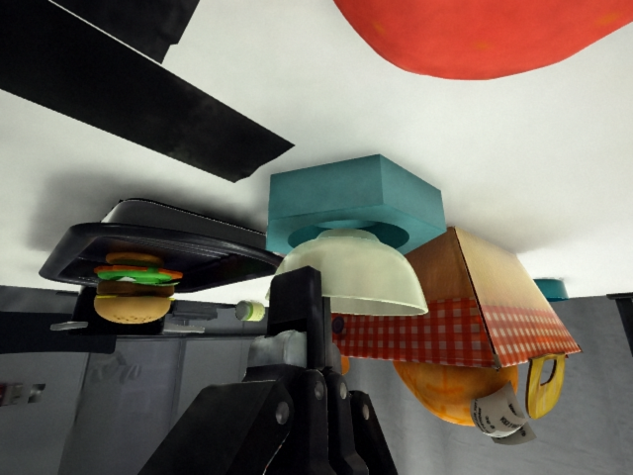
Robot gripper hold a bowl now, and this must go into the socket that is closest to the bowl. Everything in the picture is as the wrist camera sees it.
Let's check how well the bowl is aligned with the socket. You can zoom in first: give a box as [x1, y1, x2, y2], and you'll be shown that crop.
[250, 100, 560, 410]
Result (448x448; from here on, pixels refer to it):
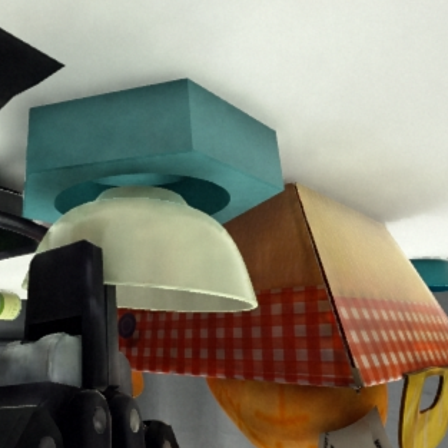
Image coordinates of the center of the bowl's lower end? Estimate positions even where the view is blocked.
(141, 200)
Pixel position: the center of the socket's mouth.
(140, 205)
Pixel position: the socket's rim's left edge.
(55, 208)
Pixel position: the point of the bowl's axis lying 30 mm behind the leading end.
(136, 278)
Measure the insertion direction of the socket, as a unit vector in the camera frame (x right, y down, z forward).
[0.00, -0.95, 0.32]
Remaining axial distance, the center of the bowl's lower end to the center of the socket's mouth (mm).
4 mm
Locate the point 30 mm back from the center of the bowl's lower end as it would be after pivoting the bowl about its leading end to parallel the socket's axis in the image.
(144, 278)
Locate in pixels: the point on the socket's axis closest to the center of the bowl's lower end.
(140, 215)
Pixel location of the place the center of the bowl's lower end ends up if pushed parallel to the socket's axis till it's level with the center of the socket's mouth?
(141, 189)
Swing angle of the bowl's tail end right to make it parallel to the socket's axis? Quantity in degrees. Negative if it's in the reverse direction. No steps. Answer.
+5
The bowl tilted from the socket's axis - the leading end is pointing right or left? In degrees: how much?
right, 5°
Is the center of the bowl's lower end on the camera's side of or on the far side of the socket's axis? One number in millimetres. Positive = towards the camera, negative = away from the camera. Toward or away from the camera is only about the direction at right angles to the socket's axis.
+21
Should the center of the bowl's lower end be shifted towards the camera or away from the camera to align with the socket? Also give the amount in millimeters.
away, 21 mm
